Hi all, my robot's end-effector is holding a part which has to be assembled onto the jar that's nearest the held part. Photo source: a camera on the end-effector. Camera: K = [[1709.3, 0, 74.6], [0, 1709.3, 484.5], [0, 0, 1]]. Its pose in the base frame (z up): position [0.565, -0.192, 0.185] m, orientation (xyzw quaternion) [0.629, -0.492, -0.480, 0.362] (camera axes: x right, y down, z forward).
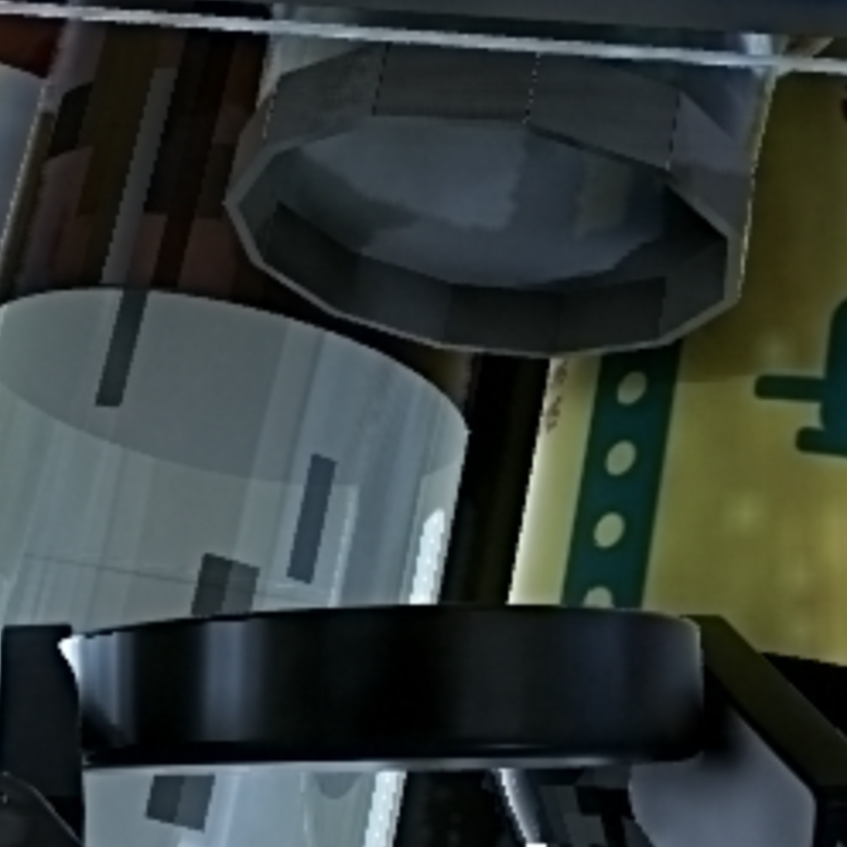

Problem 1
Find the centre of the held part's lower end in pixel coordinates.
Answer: (367, 638)
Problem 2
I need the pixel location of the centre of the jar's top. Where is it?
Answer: (475, 253)
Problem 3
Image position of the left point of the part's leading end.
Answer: (59, 647)
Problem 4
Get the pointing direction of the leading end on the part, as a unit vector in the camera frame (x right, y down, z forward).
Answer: [-0.02, -0.98, 0.18]
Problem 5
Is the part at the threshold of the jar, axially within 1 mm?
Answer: no
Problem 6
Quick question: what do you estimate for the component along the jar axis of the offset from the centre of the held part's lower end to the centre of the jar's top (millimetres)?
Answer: 43
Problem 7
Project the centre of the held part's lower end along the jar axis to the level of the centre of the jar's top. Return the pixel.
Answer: (451, 237)
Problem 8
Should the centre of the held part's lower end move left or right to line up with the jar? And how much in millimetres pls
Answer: 3 mm right
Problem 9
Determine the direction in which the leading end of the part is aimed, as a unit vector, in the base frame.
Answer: [0.09, 0.27, -0.96]
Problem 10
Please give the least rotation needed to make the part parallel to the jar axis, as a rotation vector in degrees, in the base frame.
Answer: [-16, 5, 0]
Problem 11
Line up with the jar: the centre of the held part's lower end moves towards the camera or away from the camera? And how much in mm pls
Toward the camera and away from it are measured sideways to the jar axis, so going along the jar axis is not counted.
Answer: 3 mm away
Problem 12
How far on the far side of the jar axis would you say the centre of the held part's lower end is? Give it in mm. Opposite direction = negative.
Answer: -3
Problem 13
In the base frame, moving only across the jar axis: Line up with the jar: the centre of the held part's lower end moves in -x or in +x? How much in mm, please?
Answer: 2 mm -x
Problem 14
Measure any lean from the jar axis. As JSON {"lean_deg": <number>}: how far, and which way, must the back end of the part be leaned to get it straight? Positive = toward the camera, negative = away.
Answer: {"lean_deg": 8}
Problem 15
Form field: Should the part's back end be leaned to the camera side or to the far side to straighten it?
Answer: The back end should be leaned 8° to the camera side.
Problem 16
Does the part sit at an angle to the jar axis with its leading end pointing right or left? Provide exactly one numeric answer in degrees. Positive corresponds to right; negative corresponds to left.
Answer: -14
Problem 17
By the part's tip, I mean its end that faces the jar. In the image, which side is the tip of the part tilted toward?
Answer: Left
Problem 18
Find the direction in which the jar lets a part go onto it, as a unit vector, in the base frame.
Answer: [0.00, 0.00, -1.00]
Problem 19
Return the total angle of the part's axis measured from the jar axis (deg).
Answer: 16
